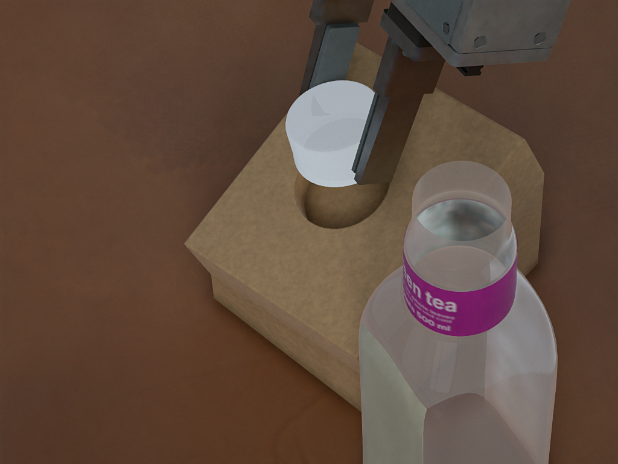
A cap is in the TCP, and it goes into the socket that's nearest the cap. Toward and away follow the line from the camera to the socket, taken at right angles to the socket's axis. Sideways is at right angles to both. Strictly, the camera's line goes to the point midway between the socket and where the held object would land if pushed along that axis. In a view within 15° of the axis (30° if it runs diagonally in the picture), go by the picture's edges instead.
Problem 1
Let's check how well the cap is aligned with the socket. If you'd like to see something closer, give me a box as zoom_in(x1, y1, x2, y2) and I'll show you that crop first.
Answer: zoom_in(260, 30, 530, 300)
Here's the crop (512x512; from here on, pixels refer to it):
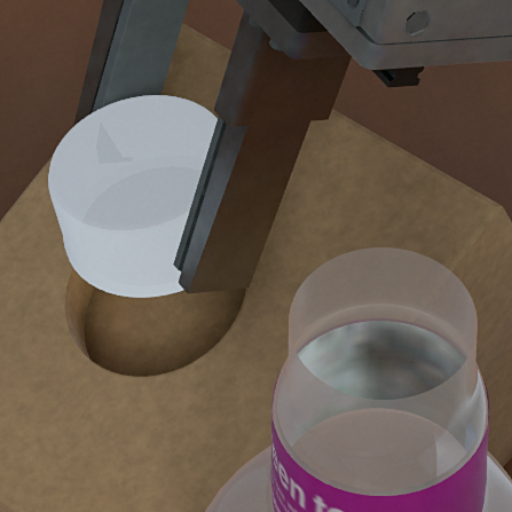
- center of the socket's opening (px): (155, 289)
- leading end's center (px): (158, 225)
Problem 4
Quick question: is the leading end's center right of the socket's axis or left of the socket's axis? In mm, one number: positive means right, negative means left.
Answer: 8.3
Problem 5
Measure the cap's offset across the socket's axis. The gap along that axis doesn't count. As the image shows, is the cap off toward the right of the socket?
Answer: Yes
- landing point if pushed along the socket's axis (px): (173, 247)
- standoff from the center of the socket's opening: 10.4 mm
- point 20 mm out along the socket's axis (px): (124, 246)
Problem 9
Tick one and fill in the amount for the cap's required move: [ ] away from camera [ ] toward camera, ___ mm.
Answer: Toward camera, 5.9 mm
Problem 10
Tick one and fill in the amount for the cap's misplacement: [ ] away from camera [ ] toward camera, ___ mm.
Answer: Away from camera, 5.9 mm
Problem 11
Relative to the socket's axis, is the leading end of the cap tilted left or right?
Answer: left
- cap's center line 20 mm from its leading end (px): (138, 161)
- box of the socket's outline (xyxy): [65, 204, 247, 376]
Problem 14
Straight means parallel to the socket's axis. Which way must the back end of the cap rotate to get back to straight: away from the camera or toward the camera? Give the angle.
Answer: Toward the camera, 9°
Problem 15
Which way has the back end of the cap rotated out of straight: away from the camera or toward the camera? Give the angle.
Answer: Away from the camera, 9°
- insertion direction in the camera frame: [0.33, 0.43, 0.84]
